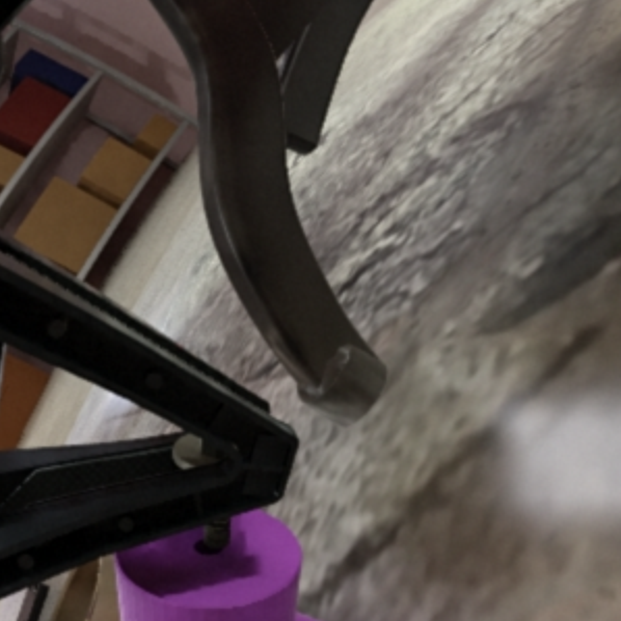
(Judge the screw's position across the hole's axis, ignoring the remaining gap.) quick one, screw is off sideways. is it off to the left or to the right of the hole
to the right

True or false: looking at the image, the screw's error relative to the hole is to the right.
True

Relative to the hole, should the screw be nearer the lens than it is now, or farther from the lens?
Farther
